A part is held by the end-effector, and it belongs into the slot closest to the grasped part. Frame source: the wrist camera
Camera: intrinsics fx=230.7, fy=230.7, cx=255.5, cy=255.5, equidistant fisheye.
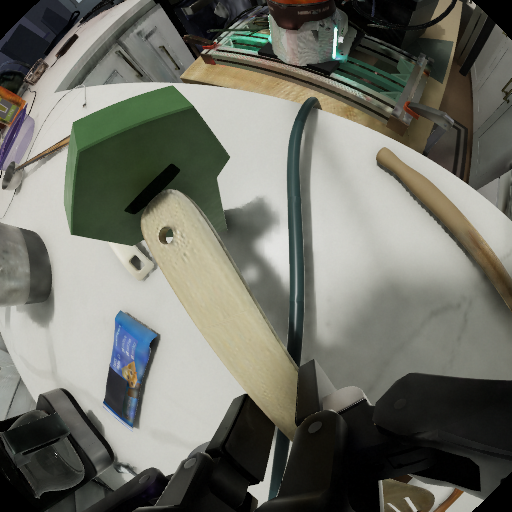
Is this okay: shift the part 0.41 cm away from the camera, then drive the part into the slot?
No. That move goes the wrong way. Tilt the part's rear end 6.2° toward the camera, pivoting on its leading end. Shift the part 0.41 cm toward the camera. Then slide it straight in.

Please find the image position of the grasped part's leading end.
[156, 198]

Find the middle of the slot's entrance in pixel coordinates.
[152, 190]

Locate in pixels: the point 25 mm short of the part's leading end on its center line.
[183, 244]

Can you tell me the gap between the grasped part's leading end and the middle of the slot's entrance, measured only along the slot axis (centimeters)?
0.20 cm

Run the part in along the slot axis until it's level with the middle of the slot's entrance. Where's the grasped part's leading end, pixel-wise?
[155, 195]

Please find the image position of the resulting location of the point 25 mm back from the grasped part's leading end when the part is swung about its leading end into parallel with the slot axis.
[181, 242]

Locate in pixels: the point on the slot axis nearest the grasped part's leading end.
[154, 193]
